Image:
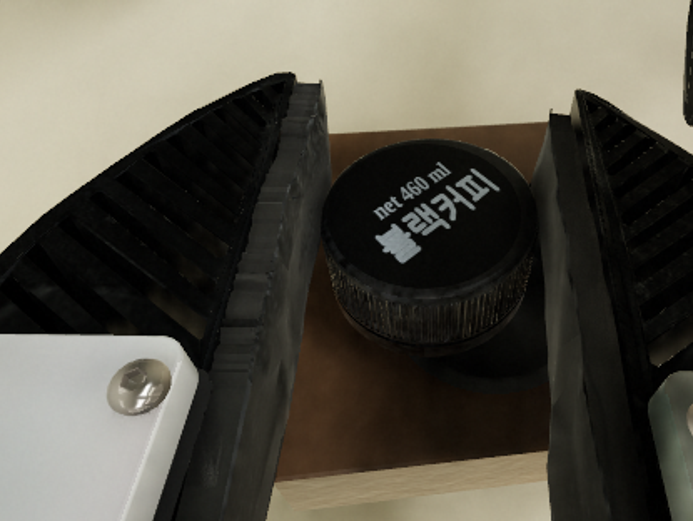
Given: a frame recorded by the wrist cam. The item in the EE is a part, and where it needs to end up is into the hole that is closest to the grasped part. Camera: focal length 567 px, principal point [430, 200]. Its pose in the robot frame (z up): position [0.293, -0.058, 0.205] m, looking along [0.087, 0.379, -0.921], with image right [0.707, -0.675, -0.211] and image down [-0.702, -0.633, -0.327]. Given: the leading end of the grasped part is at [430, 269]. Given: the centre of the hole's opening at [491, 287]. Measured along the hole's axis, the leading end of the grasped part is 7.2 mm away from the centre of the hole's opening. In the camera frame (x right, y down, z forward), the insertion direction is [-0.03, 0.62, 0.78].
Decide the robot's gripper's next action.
Swing the part's rear end 2 deg to the right and 4 deg nearer to the camera, pivoting on its leading end. Move the part 13.2 mm to the right and 2.5 mm further from the camera. Then push it straight in.

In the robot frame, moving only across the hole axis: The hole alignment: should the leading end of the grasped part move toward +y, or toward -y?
-y

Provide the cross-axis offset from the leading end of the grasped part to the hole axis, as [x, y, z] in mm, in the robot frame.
[9.5, -8.9, -3.4]

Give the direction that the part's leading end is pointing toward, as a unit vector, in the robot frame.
[-0.42, -0.15, -0.90]

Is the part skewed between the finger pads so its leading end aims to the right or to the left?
Right
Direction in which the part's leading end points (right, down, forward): [-0.01, 0.68, 0.73]
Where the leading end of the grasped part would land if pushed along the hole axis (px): [429, 287]
